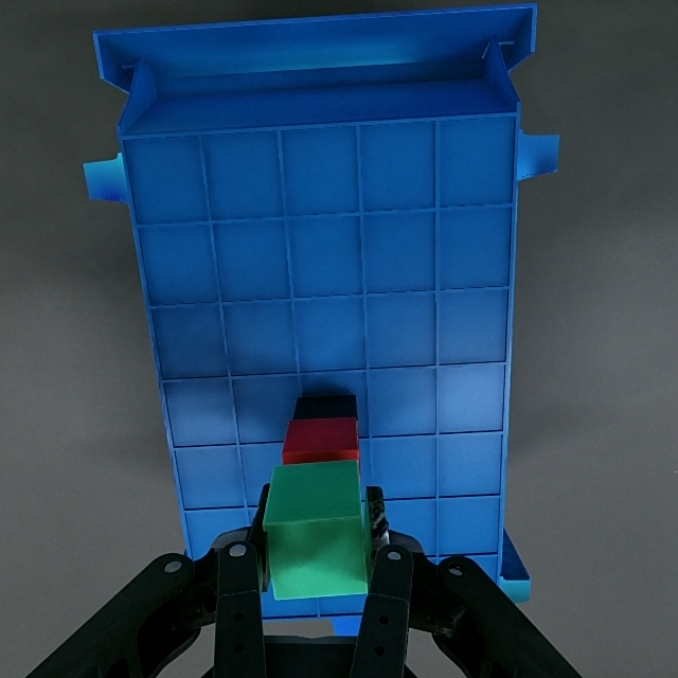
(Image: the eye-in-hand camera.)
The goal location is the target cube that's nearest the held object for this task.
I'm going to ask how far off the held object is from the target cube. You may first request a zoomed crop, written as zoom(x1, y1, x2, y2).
zoom(210, 390, 440, 620)
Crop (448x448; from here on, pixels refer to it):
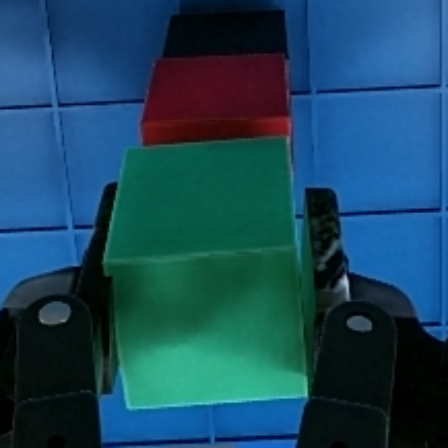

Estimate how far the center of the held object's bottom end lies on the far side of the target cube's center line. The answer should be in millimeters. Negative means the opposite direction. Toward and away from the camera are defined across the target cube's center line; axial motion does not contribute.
-4

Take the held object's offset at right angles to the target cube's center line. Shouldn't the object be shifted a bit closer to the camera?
No

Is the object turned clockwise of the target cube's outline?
No.

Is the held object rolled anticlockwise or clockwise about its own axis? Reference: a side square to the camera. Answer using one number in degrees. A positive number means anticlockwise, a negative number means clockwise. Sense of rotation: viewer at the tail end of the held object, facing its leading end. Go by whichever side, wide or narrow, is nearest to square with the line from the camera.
7

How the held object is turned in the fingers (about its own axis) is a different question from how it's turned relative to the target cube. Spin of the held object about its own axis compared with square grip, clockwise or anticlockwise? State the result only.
Anticlockwise

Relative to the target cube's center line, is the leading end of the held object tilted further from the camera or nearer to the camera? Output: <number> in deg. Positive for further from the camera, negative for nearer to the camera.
-4
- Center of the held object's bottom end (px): (214, 208)
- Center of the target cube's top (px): (219, 186)
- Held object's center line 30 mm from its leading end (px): (210, 312)
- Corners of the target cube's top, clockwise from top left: (138, 122), (290, 115), (296, 247), (150, 253)
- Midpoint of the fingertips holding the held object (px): (214, 219)
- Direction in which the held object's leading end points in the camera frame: [-0.01, -0.33, 0.94]
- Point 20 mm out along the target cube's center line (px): (215, 238)
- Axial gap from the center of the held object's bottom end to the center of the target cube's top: 15 mm
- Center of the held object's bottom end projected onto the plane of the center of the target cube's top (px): (216, 170)
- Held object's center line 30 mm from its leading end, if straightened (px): (207, 302)
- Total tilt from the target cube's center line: 4°
